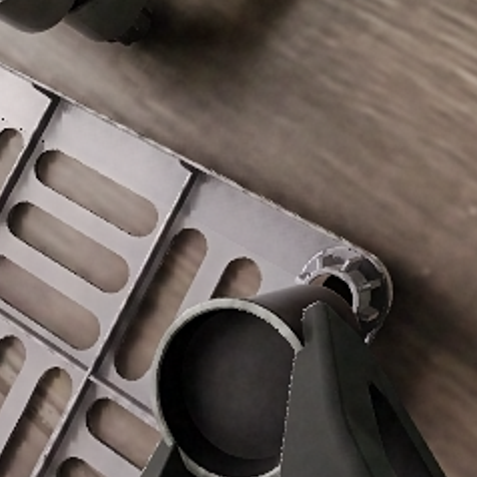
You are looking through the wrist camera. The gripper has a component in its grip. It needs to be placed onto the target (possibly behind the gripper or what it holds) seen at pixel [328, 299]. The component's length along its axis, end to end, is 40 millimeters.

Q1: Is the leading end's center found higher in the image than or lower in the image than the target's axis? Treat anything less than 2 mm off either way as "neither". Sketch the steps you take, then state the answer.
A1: Leading end at [311, 338], target at [328, 299]
Gap along the axis ≈ 10.9 mm
Pushed straight on, it lands at [321, 332]
Its miss has a component of 32.8 px down in the image
Scale that way ≈ 4.6 px/mm
Offset = 32.8 / 4.6 = 7.1 mm
=> Lower

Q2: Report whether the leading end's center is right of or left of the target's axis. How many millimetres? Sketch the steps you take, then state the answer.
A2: Leading end at [311, 338], target at [328, 299]
Gap along the axis ≈ 10.9 mm
Pushed straight on, it lands at [321, 332]
Its miss has a component of 7.4 px left
Scale that way ≈ 4.36 px/mm
Offset = 7.4 / 4.36 = 1.7 mm
=> Left, 1.7 mm

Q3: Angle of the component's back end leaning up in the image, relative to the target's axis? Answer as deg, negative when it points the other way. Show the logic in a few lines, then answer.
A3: Leading end at [311, 338]
30 mm back along its center line: [255, 375]
If it were straight, that would be at [273, 360]
The difference has a component of 16.6 px down in the image
At about 6.43 px/mm, that's 16.6 / 6.43 = 2.6 mm
Its back end leans asin(2.6 / 30) = 5° that way, so its leading end points up in the image
=> -5

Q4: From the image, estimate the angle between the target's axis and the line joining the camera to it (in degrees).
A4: 11°

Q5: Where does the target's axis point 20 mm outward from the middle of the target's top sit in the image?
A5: [310, 306]

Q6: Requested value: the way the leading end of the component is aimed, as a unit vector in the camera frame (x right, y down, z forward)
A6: [0.33, 0.10, 0.94]
